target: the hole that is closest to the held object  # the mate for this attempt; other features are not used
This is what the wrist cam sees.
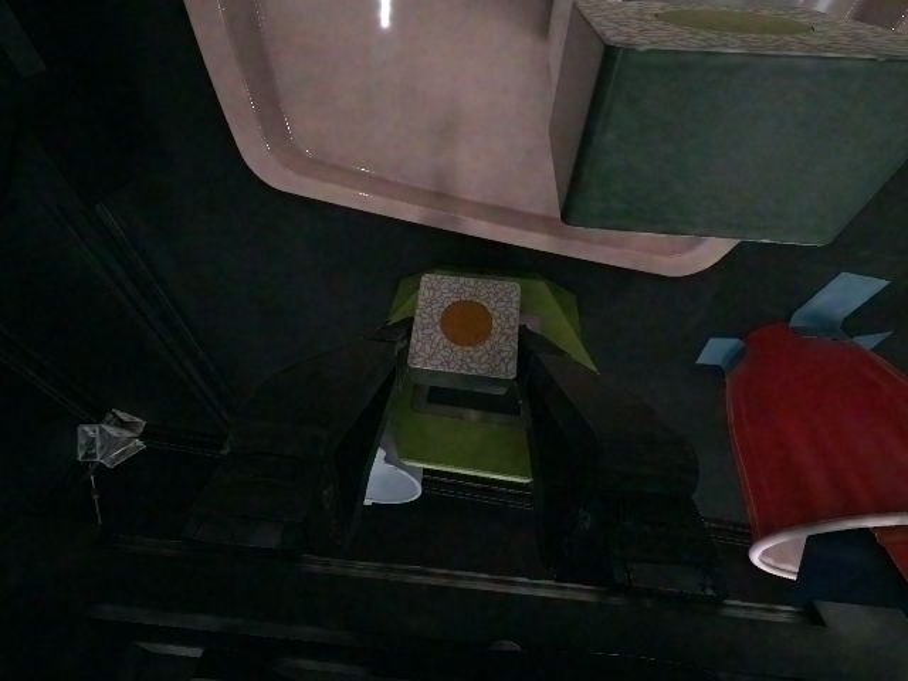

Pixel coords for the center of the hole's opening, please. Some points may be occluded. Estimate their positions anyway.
(478, 361)

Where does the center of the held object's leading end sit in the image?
(463, 344)

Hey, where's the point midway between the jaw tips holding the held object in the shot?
(464, 326)

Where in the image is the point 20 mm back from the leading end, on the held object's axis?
(466, 323)

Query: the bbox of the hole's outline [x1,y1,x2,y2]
[421, 312, 530, 416]

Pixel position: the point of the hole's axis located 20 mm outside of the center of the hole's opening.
(480, 342)

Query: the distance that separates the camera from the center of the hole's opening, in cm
15.4 cm

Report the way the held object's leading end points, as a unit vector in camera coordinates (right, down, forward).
[-0.03, 0.38, 0.92]

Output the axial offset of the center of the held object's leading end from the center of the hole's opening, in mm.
8 mm

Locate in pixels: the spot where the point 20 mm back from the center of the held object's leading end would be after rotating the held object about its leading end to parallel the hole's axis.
(462, 322)

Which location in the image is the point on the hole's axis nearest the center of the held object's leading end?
(479, 353)

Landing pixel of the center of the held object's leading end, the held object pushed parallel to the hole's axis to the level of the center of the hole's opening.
(463, 352)

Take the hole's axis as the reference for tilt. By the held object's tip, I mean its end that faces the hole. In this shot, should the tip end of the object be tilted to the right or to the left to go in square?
It should be tilted to the right.

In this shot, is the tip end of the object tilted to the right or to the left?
It's tilted to the left.

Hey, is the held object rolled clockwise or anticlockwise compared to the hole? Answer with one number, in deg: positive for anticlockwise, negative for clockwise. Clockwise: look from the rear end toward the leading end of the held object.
2

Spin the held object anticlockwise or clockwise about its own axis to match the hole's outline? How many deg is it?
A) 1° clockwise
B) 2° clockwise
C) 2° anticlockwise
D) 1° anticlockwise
B

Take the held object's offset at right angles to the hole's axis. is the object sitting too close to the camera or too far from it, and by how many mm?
too far from the camera, 4 mm

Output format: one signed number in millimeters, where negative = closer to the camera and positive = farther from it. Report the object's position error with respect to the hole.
4

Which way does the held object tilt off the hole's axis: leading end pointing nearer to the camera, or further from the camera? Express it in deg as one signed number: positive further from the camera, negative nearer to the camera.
1

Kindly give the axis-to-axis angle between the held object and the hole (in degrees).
4°
